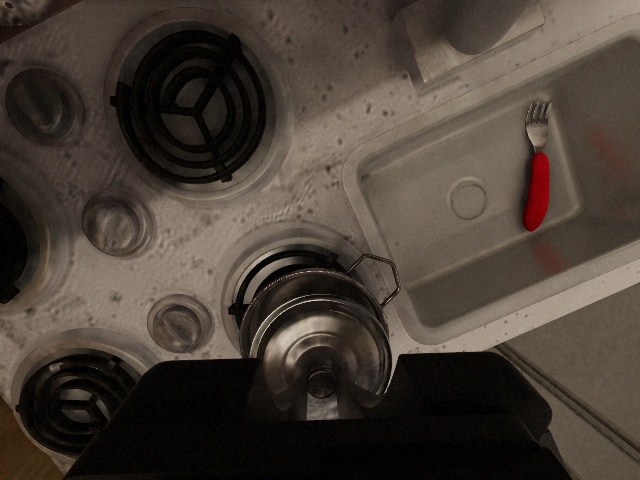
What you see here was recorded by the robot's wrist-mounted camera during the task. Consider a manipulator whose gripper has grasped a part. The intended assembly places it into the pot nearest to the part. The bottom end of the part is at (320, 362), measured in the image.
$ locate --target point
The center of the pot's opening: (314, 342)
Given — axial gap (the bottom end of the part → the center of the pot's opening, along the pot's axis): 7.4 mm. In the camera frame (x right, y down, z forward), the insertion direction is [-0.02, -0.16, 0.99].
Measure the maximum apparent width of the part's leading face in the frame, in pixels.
143 px

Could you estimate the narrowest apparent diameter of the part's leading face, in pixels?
136 px

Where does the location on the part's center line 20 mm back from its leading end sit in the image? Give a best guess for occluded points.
(321, 383)

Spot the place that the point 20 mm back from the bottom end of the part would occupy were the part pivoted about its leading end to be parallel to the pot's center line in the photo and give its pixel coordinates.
(321, 386)

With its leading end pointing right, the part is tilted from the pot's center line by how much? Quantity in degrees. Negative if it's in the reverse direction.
0

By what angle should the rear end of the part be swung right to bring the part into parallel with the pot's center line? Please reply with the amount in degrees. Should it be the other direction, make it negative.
0

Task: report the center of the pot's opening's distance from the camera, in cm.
17.5 cm

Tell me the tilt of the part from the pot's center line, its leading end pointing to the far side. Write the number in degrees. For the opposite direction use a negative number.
+5

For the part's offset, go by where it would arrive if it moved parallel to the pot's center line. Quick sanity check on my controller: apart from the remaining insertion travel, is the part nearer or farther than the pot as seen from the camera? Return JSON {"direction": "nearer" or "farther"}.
{"direction": "farther"}

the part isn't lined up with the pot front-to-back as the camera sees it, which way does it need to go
forward, toward the camera

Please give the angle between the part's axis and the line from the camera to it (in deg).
31°

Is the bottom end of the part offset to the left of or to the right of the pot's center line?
Right

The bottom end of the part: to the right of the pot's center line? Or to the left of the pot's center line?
Right
